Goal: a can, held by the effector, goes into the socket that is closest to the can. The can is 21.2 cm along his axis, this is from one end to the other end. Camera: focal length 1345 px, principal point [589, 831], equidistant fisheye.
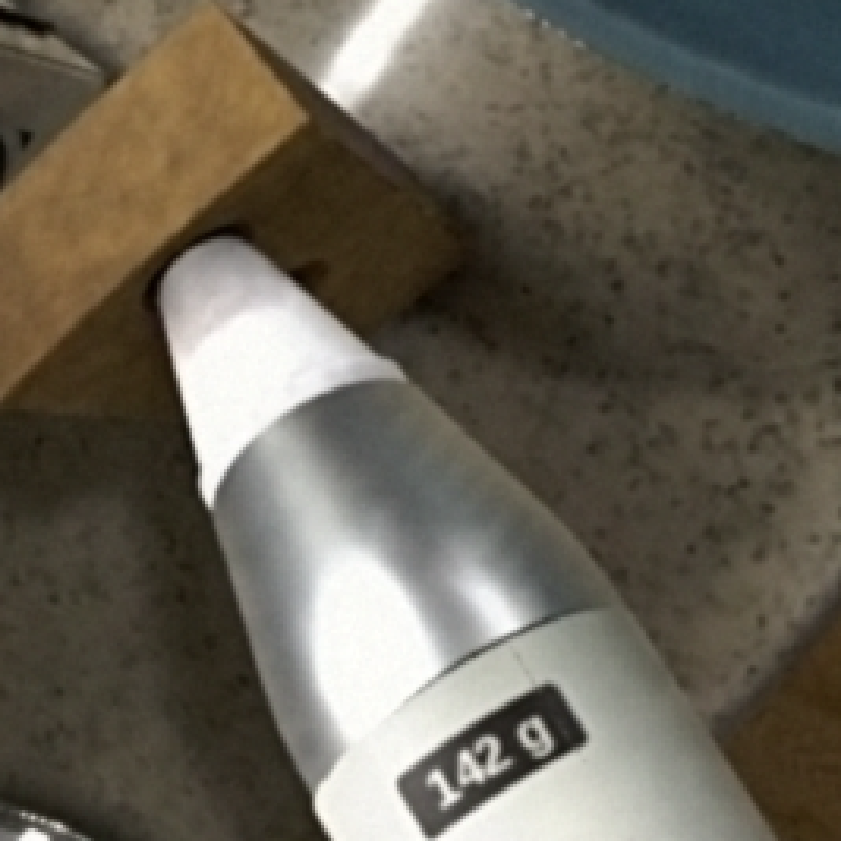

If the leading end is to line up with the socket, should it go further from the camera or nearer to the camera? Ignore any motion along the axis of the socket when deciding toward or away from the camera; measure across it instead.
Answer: Further

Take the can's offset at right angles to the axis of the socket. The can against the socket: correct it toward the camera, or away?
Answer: away

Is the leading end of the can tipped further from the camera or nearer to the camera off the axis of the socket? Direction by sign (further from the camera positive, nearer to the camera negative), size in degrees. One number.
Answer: 16

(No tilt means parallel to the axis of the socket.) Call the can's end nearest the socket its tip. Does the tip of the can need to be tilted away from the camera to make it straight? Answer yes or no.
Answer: no

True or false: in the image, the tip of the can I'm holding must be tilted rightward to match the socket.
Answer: False

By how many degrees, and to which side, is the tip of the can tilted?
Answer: 4° to the right

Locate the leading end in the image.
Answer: [202, 267]

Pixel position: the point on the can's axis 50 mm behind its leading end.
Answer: [336, 490]

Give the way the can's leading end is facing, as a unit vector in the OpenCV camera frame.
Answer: [-0.52, -0.84, 0.14]

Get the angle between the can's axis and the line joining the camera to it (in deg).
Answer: 53°

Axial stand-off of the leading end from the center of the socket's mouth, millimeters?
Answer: 3 mm

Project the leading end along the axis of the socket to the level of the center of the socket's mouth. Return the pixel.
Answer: [193, 256]
